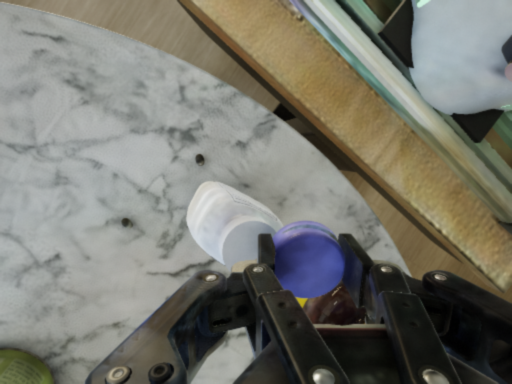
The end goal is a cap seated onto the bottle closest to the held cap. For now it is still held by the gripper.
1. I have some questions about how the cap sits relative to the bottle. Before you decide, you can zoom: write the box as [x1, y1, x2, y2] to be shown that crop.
[190, 124, 450, 384]
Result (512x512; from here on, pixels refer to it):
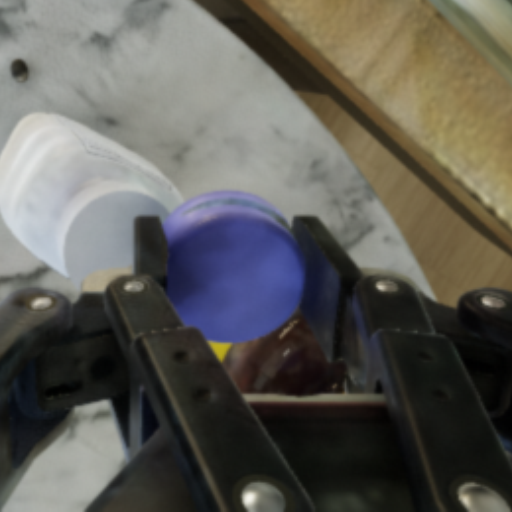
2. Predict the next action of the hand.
Tilt the cap's rear end 11 deg right and 15 deg up in the image, pivoting on its leading end. Shift the cap 25.6 mm left and 1.8 mm down in the image. Then push it straight on.
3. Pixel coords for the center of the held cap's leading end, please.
(223, 253)
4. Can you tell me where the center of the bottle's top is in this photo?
(123, 249)
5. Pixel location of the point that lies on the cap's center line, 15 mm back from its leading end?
(233, 286)
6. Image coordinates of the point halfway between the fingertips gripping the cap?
(222, 245)
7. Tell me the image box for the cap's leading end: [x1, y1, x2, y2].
[153, 189, 293, 311]
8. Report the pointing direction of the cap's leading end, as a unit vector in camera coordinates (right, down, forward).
[-0.01, -0.38, 0.93]
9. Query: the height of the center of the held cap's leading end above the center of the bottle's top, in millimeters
14.3 mm
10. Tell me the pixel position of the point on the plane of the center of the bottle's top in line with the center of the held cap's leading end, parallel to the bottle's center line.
(206, 238)
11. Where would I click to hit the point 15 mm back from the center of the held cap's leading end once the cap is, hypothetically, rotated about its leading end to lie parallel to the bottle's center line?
(245, 271)
